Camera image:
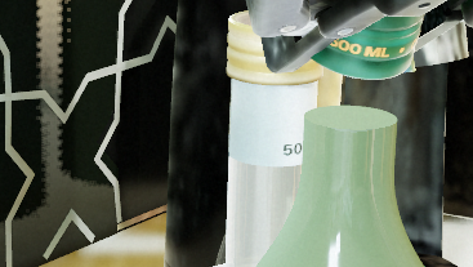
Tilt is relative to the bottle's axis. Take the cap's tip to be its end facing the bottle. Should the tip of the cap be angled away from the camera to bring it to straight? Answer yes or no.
no

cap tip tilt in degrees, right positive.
-11

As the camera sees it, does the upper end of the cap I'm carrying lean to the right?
Yes
